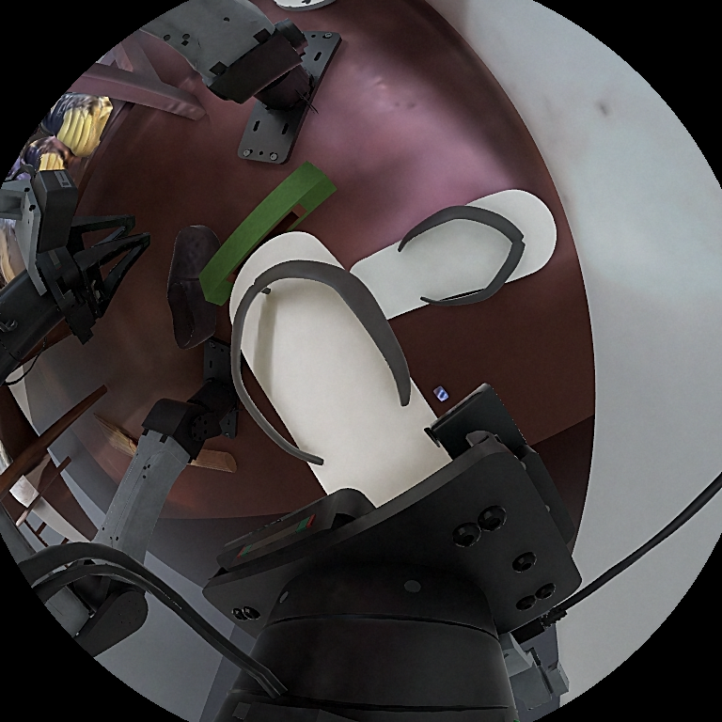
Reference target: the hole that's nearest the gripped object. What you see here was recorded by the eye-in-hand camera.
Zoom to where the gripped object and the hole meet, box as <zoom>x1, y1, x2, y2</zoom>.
<zoom>20, 170, 440, 590</zoom>
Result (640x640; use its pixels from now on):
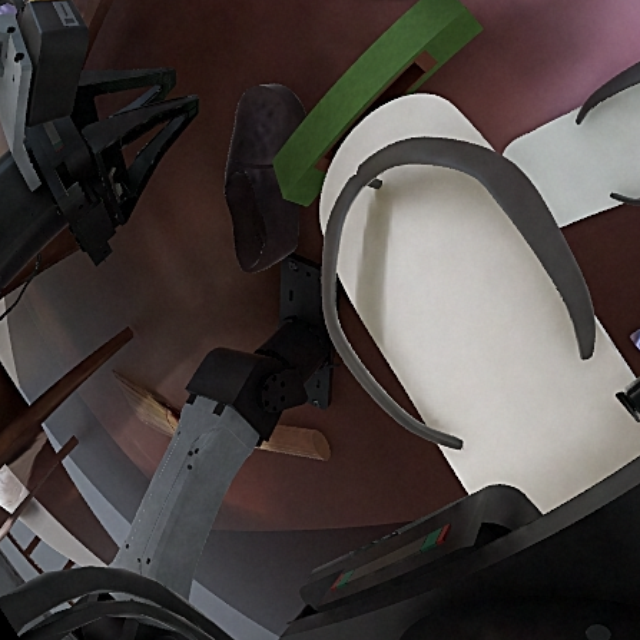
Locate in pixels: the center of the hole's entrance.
(372, 114)
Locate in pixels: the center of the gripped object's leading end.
(363, 128)
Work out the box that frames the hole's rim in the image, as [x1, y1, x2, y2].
[323, 61, 425, 163]
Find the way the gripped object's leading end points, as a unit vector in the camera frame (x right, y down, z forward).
[-0.53, -0.75, 0.40]
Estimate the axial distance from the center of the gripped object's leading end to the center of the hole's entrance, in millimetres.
5 mm
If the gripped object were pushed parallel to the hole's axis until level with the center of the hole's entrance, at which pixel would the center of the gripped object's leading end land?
(361, 124)
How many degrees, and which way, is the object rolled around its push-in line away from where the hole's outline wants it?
3.5° clockwise.
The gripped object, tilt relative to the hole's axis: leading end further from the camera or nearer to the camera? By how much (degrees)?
Further, 4.6°
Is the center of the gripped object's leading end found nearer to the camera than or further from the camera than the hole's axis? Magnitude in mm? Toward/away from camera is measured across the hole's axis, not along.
Further, 2 mm
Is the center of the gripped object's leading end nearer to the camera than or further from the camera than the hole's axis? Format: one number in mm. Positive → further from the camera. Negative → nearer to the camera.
+2
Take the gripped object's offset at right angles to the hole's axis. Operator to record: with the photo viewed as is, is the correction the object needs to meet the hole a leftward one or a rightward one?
Rightward
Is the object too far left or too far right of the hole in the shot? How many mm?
Left, 9 mm
